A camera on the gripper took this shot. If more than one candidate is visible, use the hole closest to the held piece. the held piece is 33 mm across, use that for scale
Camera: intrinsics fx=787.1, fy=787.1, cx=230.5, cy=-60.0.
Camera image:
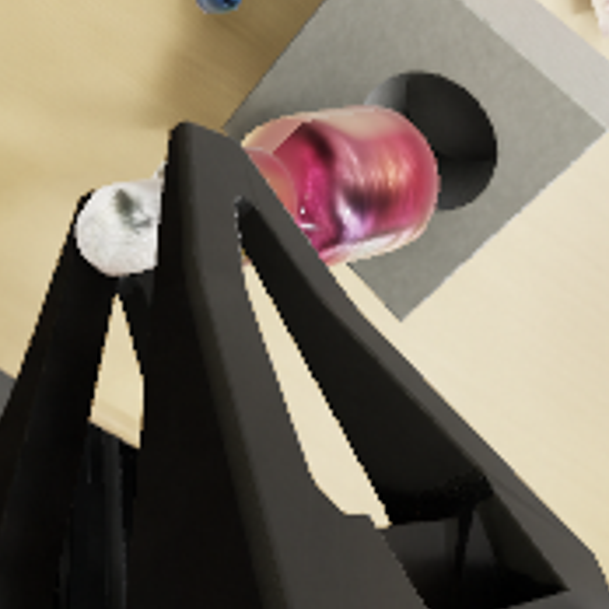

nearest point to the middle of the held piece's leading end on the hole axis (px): x=412, y=153
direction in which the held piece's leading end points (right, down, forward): [0.63, 0.13, 0.76]

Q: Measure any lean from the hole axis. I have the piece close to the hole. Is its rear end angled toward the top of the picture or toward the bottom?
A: Top

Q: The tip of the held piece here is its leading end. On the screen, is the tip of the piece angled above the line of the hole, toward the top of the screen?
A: No
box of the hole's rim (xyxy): [358, 71, 497, 211]
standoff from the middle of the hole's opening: 9.9 mm

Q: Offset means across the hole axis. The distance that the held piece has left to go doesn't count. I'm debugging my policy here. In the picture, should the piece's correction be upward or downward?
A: Upward
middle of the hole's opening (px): x=424, y=141
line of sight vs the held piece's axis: 29 degrees
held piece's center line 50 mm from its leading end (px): x=256, y=200
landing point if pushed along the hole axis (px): x=394, y=161

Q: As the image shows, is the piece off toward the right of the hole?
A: No

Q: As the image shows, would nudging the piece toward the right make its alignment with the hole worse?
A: No
